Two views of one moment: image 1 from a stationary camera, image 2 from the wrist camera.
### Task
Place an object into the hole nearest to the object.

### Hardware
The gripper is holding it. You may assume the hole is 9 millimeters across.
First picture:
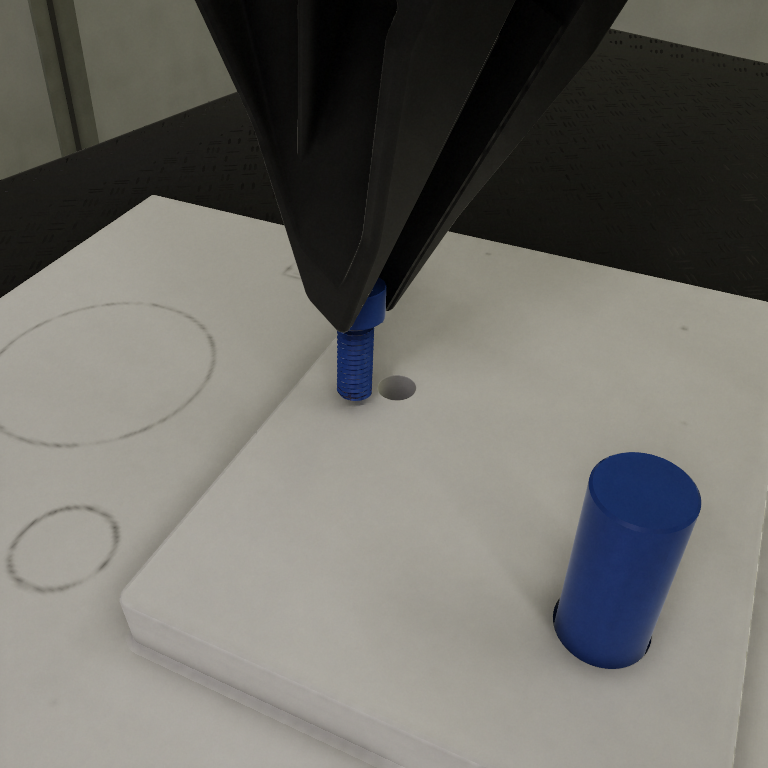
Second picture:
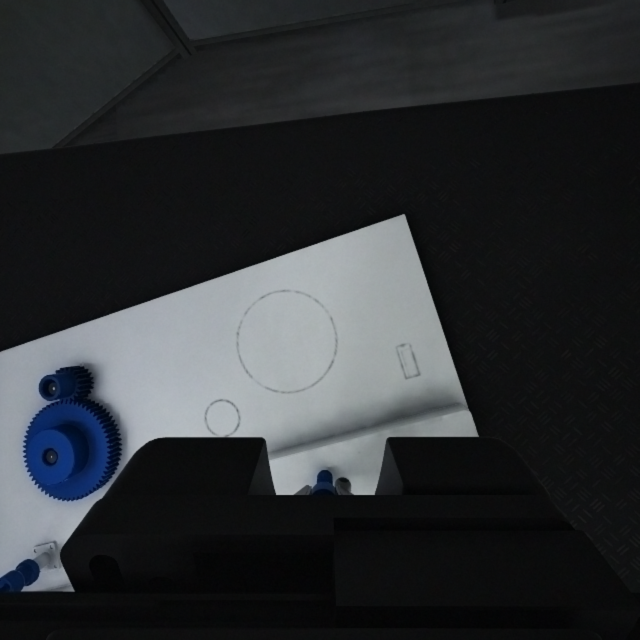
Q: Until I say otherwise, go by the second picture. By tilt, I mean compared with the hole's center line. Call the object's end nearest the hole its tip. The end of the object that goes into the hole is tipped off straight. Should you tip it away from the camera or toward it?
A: toward

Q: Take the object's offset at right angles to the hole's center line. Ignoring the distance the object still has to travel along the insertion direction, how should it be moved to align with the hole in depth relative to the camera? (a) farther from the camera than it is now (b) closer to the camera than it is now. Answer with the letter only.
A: a

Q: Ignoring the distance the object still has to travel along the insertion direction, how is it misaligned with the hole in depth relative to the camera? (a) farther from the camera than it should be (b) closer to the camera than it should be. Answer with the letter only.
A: b

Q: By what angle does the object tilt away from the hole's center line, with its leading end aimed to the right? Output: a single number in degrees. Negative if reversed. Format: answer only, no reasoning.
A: -5

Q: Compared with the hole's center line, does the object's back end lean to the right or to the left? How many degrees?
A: right, 5°

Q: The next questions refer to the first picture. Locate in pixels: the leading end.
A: (354,391)

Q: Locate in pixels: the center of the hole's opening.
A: (396,387)

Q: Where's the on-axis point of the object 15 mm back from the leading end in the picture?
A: (355,336)

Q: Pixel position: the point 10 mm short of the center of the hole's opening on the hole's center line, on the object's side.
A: (397,354)

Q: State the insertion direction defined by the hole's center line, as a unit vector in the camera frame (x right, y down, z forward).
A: [0.01, 0.76, 0.65]

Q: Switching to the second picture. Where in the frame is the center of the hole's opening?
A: (342,486)

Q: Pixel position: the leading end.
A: (324,477)

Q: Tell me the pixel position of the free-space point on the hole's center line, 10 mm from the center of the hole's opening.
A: (341,495)

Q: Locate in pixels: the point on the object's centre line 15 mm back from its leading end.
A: (323,490)

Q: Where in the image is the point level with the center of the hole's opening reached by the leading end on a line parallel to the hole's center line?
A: (325,475)

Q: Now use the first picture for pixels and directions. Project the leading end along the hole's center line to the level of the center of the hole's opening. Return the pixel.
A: (354,397)

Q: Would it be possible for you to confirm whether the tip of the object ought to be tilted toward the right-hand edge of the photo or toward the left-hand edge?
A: It ought to be tilted toward the right-hand edge.

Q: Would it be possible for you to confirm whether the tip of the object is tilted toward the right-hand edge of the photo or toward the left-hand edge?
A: It is tilted toward the left-hand edge.
